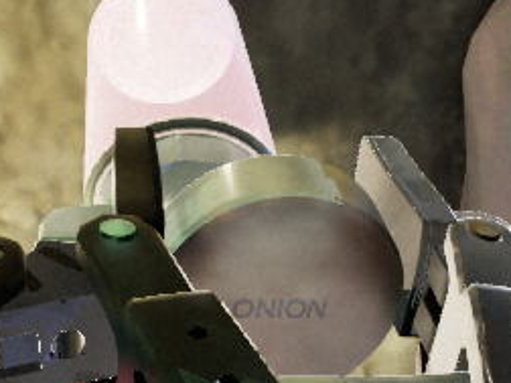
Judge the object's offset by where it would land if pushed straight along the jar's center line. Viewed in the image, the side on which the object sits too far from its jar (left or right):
Right
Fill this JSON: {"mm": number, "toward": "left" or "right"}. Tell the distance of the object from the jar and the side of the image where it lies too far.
{"mm": 13, "toward": "right"}
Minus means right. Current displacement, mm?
-13 mm
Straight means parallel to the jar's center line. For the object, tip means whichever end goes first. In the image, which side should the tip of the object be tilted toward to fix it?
Right
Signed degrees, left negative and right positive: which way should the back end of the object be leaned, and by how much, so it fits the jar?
-2°
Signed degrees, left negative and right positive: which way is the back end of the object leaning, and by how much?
+2°
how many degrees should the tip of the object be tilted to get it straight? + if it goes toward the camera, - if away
+6°
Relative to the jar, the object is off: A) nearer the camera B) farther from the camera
A
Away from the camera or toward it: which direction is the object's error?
Toward the camera.
